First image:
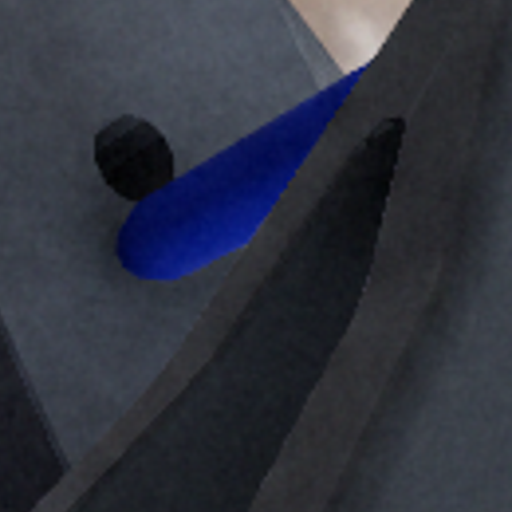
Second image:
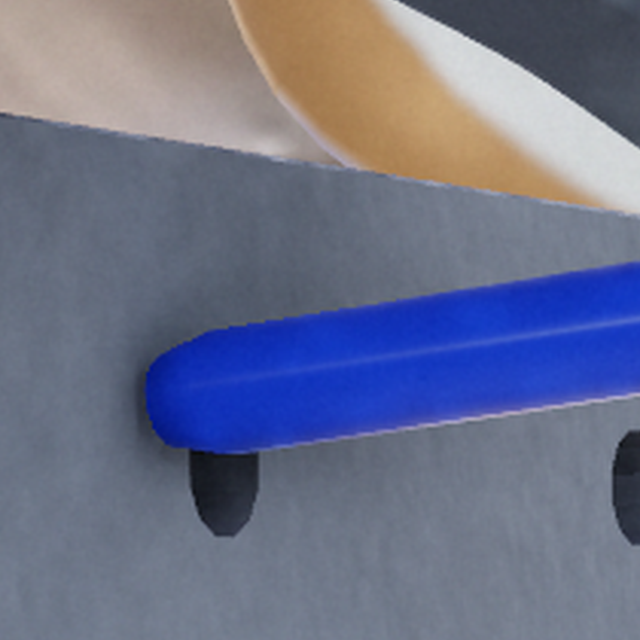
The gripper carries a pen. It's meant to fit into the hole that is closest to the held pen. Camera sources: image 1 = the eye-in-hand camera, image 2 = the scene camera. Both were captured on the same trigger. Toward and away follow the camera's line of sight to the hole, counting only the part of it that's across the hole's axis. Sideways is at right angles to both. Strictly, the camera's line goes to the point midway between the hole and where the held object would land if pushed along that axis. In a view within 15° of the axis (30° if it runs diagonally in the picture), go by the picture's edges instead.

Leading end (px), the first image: (144, 248)
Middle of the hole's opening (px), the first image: (134, 158)
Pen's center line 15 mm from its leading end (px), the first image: (223, 204)
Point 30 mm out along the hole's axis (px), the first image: (318, 35)
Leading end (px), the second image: (170, 400)
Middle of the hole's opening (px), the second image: (224, 470)
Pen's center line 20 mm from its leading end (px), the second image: (446, 358)
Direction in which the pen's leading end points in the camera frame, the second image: [-0.84, 0.16, 0.52]
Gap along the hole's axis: 0.10 cm
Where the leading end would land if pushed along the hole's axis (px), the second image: (157, 401)
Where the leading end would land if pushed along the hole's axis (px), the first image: (139, 251)
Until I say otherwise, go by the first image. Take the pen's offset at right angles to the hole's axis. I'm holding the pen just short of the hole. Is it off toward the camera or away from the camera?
It's off toward the camera.
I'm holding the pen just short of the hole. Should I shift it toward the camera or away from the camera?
I should shift it away from the camera.
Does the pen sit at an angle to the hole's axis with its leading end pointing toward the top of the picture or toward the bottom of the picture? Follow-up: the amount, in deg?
1° up
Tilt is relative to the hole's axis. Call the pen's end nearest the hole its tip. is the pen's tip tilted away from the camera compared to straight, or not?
yes
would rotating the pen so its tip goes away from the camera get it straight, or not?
no
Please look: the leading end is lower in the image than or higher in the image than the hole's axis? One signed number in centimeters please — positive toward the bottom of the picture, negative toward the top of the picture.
+0.75
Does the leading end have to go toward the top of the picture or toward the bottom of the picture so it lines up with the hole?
Up
